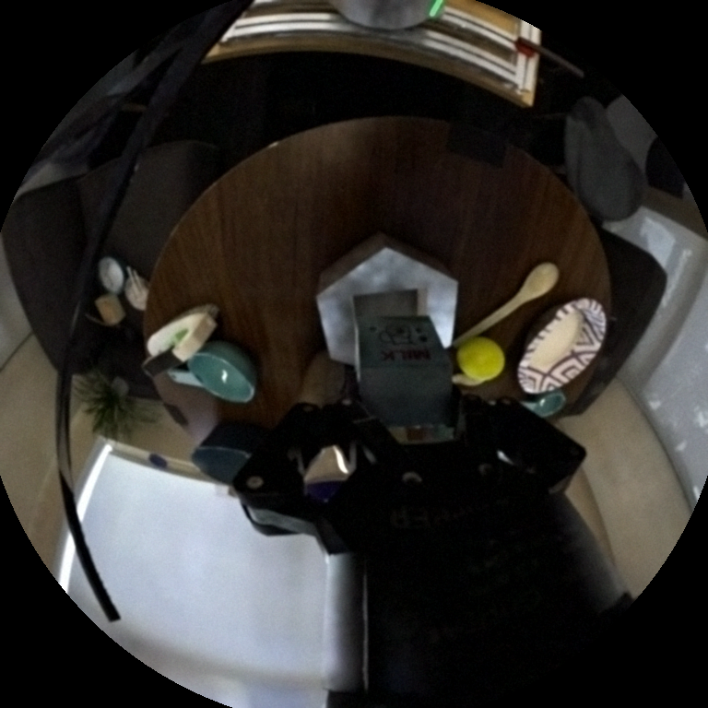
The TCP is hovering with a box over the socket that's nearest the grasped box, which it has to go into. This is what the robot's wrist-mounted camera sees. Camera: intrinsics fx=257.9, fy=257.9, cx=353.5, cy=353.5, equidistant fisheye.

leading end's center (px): (390, 342)
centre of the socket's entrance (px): (390, 322)
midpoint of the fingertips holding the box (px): (395, 383)
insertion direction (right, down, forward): [-0.03, -0.66, 0.75]
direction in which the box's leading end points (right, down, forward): [-0.03, -0.65, 0.76]
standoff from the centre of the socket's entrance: 18.6 mm
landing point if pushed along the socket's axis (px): (387, 328)
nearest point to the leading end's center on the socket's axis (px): (394, 337)
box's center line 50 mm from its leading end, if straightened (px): (401, 394)
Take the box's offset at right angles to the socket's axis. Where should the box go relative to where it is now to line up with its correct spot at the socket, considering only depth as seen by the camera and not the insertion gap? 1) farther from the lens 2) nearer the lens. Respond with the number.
2
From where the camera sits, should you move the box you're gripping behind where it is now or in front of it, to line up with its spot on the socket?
In front
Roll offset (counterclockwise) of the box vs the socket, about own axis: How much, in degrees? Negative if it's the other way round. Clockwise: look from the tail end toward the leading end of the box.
-7
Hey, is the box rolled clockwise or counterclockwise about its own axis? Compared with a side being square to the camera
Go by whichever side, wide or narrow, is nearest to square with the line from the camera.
clockwise
